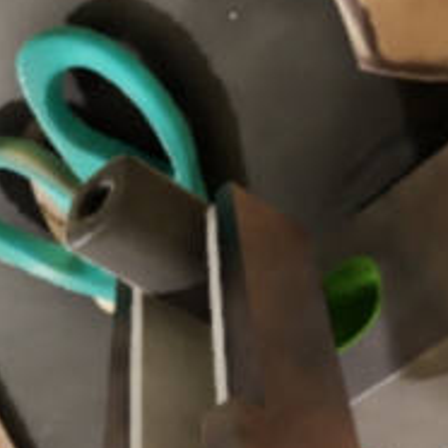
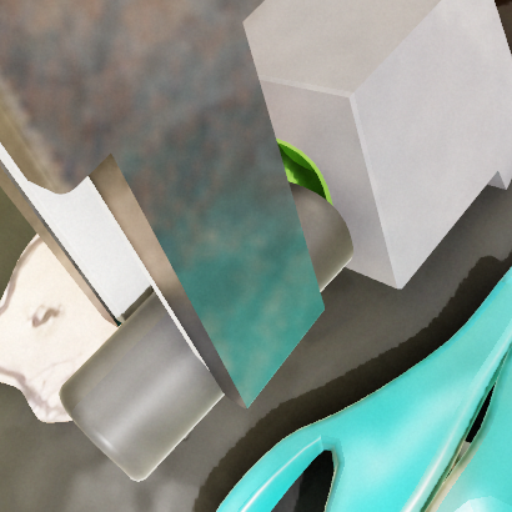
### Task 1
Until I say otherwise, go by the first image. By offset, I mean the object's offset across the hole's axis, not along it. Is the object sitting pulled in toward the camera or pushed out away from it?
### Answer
Pushed out away from the camera, 7 mm.
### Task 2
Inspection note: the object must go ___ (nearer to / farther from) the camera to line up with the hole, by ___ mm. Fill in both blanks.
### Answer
Nearer to, 7 mm
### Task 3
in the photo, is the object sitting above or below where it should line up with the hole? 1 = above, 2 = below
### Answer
2
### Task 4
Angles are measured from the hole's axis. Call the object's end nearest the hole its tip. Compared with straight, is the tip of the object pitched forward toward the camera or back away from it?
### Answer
The tip is pitched back away from the camera.
